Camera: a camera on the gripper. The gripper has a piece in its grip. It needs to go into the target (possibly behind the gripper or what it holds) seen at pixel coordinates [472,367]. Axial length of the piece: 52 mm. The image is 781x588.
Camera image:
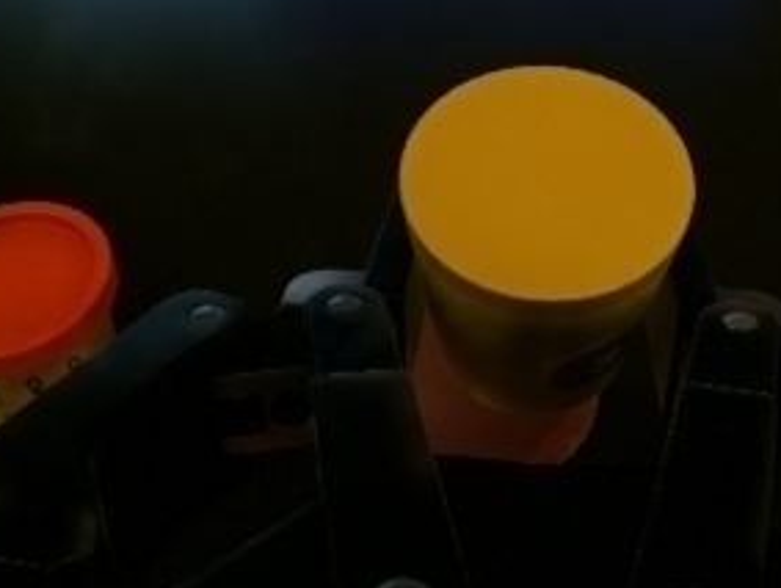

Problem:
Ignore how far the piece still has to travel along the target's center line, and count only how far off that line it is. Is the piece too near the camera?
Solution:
Yes

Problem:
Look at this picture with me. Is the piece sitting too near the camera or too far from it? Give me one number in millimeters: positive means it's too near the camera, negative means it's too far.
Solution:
+1.5 mm

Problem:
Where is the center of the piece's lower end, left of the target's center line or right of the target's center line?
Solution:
right

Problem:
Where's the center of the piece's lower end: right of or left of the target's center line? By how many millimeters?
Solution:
12.0 mm right

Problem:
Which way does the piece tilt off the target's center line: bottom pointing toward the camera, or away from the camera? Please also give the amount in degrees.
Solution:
14.4° away

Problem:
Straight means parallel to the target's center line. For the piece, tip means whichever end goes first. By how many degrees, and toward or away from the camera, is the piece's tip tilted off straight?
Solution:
14.4 degrees, away from the camera.
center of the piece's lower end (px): (532,331)
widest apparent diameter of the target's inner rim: 216 px
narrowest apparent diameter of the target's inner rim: 163 px
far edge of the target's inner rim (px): (477,290)
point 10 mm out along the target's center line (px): (472,335)
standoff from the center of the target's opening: 13.7 mm
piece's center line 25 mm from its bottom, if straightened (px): (538,238)
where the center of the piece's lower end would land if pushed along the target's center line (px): (529,374)
